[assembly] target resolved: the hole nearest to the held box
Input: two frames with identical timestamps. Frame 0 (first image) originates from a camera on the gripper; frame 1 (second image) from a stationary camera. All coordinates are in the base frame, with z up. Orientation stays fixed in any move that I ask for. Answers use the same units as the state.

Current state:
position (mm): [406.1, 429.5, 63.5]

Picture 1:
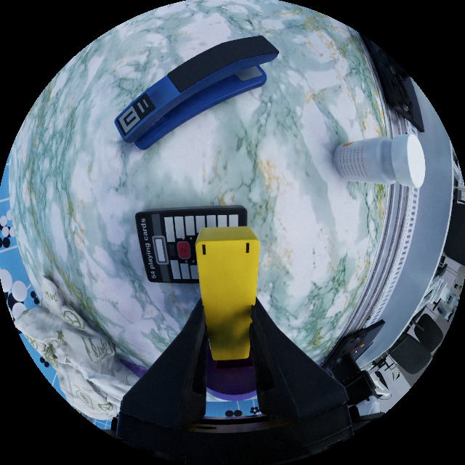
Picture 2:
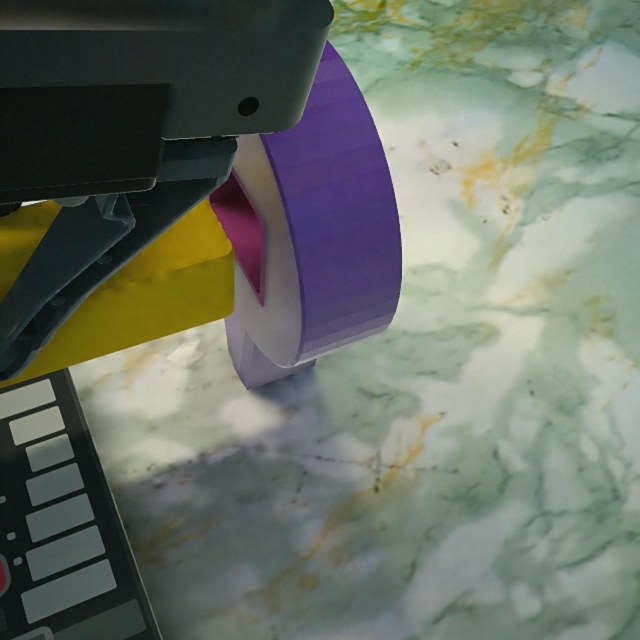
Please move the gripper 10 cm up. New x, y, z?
[406.1, 429.5, 163.5]
